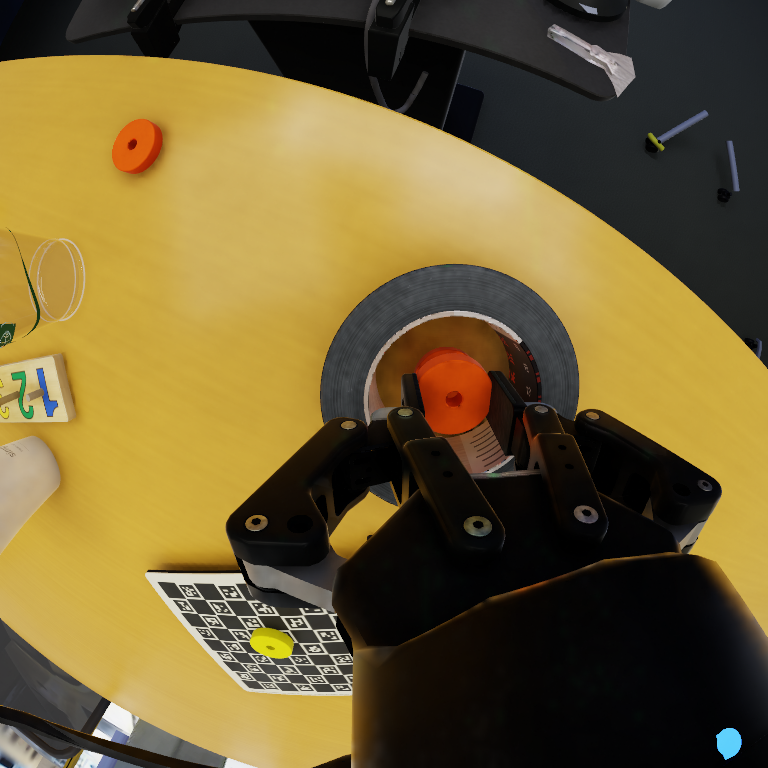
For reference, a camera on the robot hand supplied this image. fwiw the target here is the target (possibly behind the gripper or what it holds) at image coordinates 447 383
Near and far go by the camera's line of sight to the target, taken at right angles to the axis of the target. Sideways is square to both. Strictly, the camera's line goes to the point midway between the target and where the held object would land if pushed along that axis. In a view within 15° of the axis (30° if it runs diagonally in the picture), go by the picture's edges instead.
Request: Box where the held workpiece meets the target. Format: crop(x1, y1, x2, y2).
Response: crop(350, 270, 510, 430)
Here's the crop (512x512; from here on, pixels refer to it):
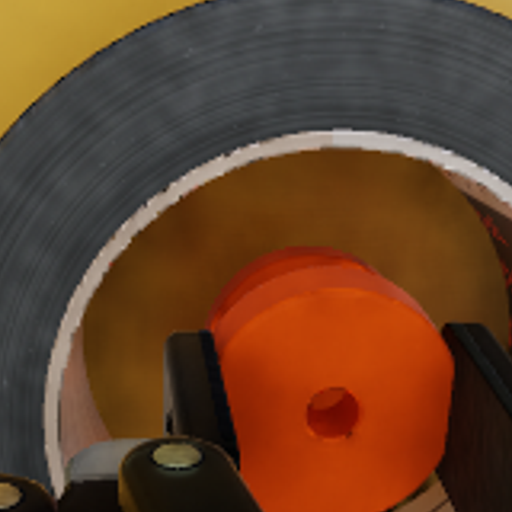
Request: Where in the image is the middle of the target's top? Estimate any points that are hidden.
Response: (312,362)
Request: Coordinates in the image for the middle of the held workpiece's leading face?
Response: (320,383)
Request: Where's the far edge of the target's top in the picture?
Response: (353,456)
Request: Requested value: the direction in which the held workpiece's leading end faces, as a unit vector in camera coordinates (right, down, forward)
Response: [-0.01, -0.41, 0.91]
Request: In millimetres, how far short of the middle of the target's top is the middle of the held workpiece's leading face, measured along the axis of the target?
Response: 28.0 mm
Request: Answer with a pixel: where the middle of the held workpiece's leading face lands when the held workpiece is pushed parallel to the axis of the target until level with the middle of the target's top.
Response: (299,335)
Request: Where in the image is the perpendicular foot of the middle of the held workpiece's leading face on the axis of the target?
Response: (335,414)
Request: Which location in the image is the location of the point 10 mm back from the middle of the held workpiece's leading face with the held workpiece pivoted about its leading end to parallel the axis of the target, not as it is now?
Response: (330,405)
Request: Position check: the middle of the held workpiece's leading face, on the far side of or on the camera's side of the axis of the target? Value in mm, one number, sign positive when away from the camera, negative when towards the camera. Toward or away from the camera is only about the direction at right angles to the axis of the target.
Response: -5.2
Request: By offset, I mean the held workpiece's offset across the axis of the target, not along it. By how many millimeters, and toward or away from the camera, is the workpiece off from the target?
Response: 5.2 mm toward the camera.
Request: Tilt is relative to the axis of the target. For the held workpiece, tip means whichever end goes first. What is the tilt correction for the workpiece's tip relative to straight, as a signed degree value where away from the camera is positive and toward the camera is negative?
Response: +9°
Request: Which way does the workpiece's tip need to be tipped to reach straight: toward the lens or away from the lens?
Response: Away from the lens, by 9°.
